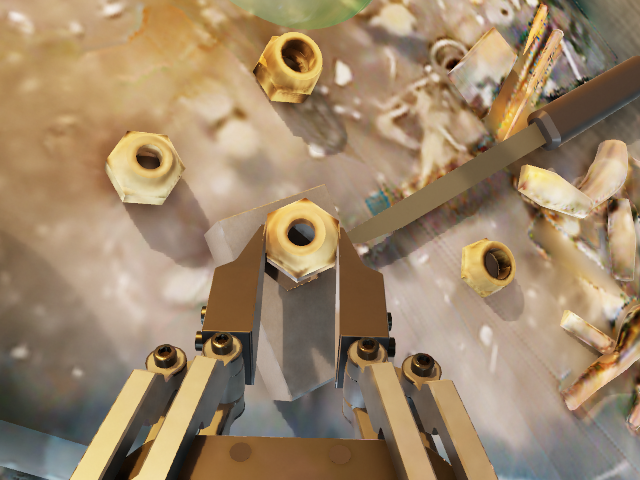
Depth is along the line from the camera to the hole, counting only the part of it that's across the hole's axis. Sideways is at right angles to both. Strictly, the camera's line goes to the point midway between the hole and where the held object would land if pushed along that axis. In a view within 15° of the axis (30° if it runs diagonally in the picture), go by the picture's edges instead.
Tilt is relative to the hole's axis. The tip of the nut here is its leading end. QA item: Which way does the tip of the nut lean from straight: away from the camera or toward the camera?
The tip leans 18° away from the camera.
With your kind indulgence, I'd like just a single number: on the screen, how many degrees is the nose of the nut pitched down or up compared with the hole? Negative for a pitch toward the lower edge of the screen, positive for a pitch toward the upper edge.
-10°
